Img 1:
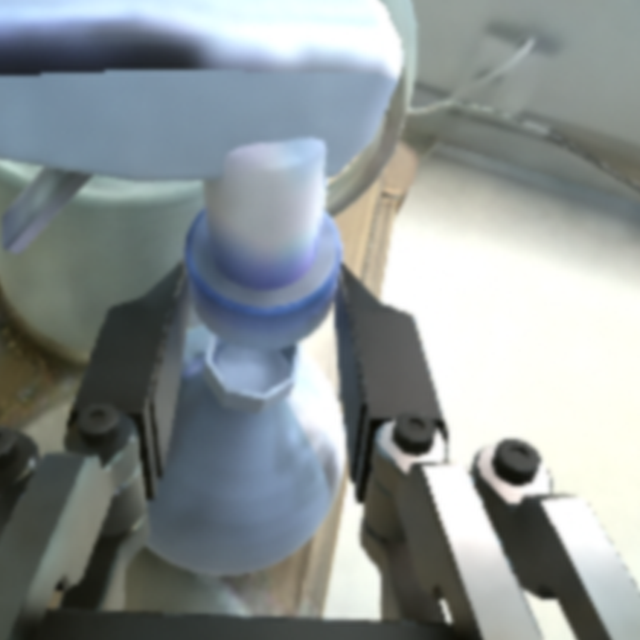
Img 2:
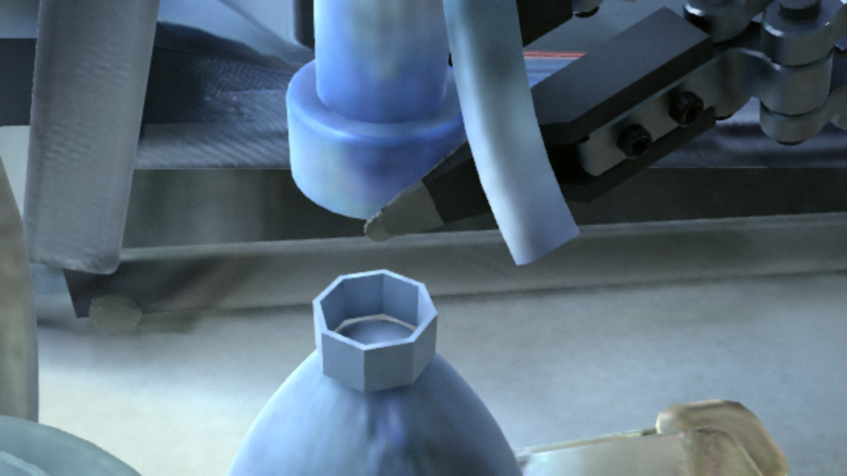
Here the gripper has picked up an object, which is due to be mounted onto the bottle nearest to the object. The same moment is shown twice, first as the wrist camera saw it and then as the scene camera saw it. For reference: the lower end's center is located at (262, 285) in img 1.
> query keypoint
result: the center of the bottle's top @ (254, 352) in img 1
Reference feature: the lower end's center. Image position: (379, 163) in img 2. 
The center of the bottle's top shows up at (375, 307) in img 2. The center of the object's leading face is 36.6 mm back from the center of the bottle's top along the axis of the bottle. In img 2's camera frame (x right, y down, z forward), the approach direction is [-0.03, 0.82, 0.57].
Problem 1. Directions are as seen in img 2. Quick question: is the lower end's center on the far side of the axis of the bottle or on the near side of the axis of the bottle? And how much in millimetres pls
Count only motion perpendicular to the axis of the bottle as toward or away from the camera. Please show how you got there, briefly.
Img 2: lower end at (379, 163), bottle at (375, 307)
Img 1: lower end at (262, 285), bottle at (254, 352)
Let g be the gap along the axis, d the offset away from img 2's camera, and s the offset to the right in img 2
s ≈ 0.9 mm
In img 2 it looks 26.4 mm out along the axis: 0.77 g + 0.64 d = 26.4
In img 1 it looks -2.7 mm across the axis (right is positive): 0.99 d - 0.15 s = -2.7
Solving: g = 36.4 mm, d = -2.6 mm
=> 2.6 mm to the near side
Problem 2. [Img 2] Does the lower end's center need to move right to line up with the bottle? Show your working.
Lower end at (379, 163), bottle at (375, 307)
Gap along the axis ≈ 36.6 mm
Pushed straight on, it lands at (379, 314)
Its miss has a component of 4.1 px right
Scale that way ≈ 4.68 px/mm
Offset = 4.1 / 4.68 = 0.9 mm
=> no
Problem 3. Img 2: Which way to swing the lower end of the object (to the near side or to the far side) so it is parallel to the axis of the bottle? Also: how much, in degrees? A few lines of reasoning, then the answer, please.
Lower end at (379, 163)
30 mm back along its center line: (383, 11)
If it were straight, that would be at (379, 2)
The difference has a component of 7.4 px to the near side
At about 1.98 px/mm, that's 7.4 / 1.98 = 3.7 mm
Its rear end leans asin(3.7 / 30) = 7° that way, so its lower end points to the far side
=> 7 degrees to the near side
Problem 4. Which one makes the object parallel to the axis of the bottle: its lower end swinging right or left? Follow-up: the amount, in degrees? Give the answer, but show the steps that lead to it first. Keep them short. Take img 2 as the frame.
Lower end at (379, 163)
30 mm back along its center line: (383, 11)
If it were straight, that would be at (379, 2)
The difference has a component of 4.3 px right
At about 6.22 px/mm, that's 4.3 / 6.22 = 0.7 mm
Its rear end leans asin(0.7 / 30) = 1° that way, so its lower end points left
=> 1 degree right
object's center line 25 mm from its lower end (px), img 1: (264, 216)
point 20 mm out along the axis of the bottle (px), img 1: (264, 320)
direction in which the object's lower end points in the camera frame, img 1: [-0.01, 0.52, 0.86]
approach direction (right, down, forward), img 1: [-0.13, 0.49, 0.86]
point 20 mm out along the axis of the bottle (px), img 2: (374, 230)
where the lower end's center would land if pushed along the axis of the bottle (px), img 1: (244, 351)
